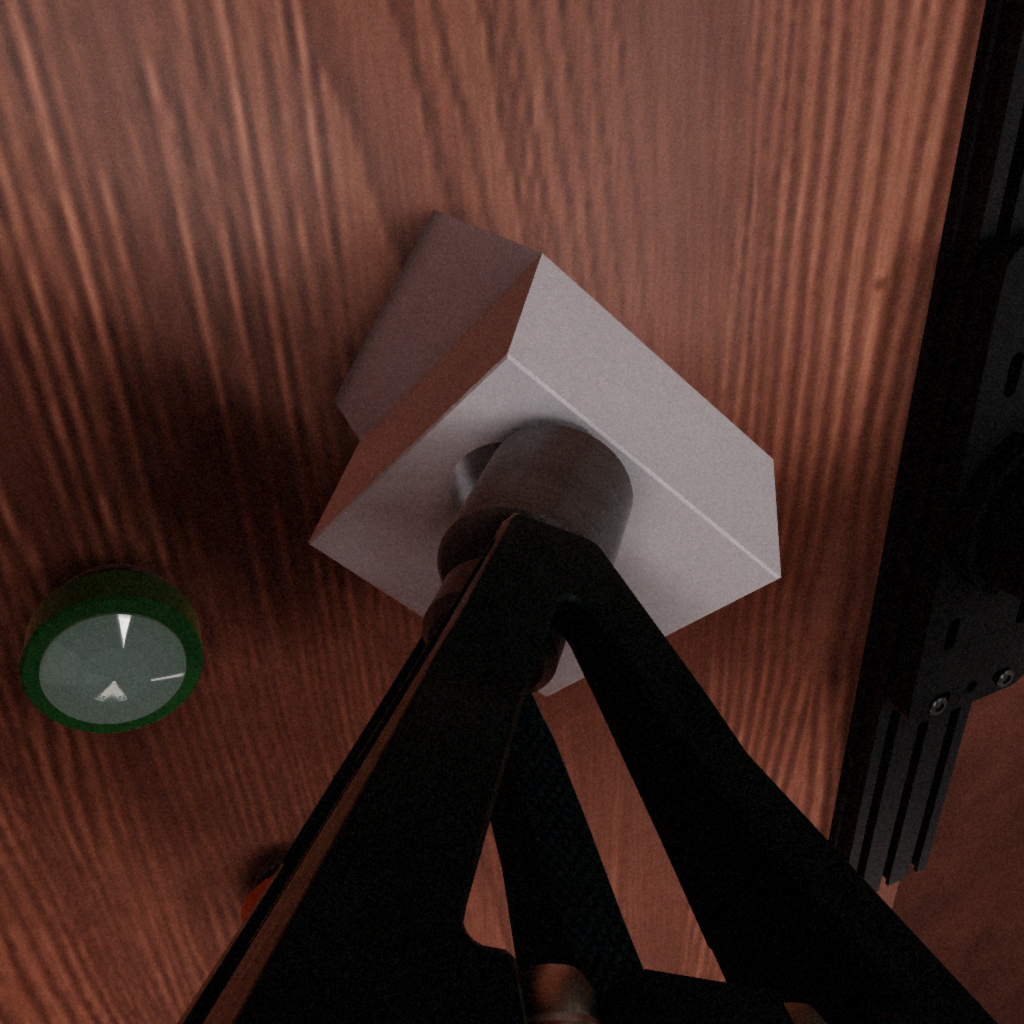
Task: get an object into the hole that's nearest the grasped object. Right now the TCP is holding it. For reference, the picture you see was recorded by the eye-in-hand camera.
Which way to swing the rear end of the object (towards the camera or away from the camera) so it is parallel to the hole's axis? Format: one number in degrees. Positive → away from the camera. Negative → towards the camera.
7
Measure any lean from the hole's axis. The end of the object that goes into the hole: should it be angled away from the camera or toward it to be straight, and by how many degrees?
Toward the camera, 7°
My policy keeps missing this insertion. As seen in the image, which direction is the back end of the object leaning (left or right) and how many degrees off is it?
Left, 7 degrees
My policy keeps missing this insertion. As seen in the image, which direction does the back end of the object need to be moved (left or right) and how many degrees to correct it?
Right, 7 degrees
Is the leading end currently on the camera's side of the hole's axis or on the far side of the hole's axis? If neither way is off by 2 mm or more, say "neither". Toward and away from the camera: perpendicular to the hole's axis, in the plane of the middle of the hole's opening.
Camera's side
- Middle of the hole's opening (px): [520, 498]
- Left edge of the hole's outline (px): [450, 481]
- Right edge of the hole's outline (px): [590, 515]
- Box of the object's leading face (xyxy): [489, 422, 633, 548]
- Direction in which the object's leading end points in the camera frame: [0.28, -0.55, 0.78]
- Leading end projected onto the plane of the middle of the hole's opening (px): [564, 467]
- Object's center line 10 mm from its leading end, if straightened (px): [550, 529]
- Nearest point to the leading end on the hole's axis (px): [514, 519]
